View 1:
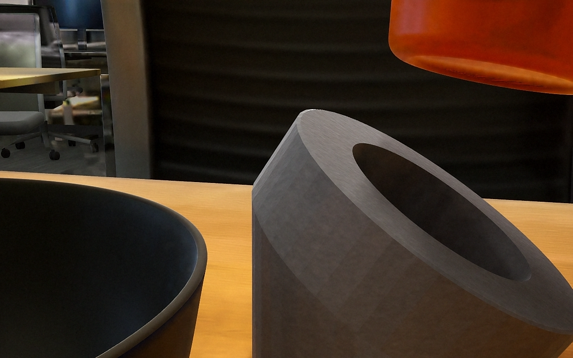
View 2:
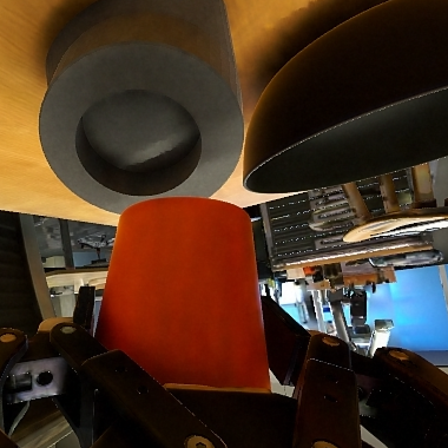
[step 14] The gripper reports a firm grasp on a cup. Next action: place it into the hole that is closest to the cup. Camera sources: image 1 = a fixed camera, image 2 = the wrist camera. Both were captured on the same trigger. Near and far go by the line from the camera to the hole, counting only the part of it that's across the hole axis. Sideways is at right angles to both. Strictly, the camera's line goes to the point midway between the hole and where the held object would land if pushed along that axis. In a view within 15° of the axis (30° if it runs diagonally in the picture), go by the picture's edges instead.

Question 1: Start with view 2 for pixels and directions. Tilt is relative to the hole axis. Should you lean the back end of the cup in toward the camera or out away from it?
toward

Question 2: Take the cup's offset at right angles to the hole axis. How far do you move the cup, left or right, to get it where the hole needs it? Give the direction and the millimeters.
25.6 mm left

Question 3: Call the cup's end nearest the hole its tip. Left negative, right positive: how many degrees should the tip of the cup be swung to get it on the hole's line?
3°

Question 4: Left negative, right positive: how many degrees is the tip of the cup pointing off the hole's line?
-3°

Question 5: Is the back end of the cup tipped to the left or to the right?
right
